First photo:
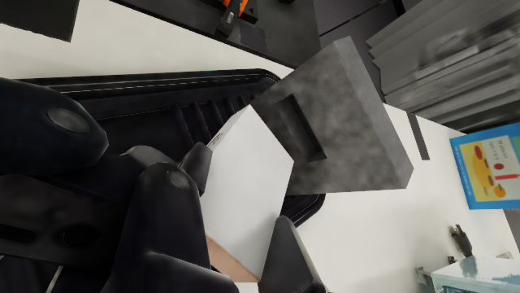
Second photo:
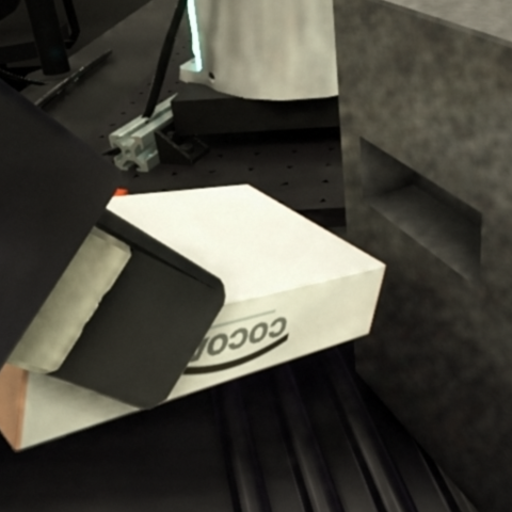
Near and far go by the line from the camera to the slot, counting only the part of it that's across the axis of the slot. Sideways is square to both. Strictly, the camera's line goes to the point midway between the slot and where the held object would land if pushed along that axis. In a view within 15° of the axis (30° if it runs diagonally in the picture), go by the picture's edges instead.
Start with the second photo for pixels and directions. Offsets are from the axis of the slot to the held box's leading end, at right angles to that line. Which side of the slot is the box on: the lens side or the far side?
the far side
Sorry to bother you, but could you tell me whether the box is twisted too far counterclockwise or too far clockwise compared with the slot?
Clockwise
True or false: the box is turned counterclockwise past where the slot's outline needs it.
False
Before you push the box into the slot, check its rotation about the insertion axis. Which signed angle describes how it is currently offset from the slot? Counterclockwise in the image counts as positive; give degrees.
-2°
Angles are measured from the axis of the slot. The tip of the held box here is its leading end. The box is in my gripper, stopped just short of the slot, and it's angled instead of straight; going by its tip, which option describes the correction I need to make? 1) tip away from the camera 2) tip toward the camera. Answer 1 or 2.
2
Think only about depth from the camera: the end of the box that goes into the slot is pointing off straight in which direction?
Away from the camera
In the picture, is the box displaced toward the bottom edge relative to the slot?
Yes
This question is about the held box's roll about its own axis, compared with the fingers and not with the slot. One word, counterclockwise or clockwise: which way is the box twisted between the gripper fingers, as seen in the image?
clockwise
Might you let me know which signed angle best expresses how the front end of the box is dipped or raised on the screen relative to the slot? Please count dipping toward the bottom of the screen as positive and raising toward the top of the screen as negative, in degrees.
+6°
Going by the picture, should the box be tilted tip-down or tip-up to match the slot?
tip-up
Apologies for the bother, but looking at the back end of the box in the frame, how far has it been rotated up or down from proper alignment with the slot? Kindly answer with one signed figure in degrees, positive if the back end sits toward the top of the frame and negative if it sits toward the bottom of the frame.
+6°
